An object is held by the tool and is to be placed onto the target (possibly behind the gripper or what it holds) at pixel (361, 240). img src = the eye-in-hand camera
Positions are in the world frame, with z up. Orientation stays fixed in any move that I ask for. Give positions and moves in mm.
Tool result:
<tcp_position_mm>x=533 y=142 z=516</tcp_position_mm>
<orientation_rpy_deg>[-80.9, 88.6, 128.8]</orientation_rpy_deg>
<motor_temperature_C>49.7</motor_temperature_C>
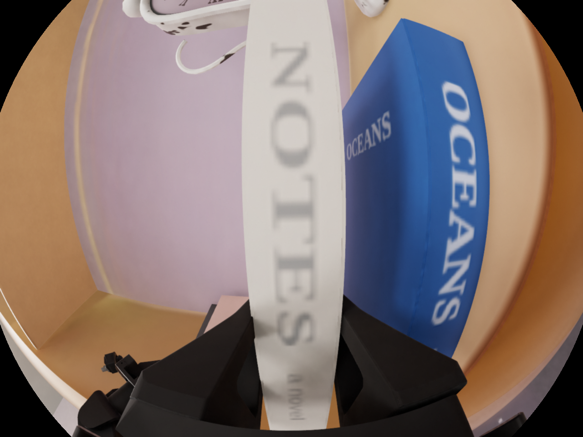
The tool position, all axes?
x=533 y=142 z=516
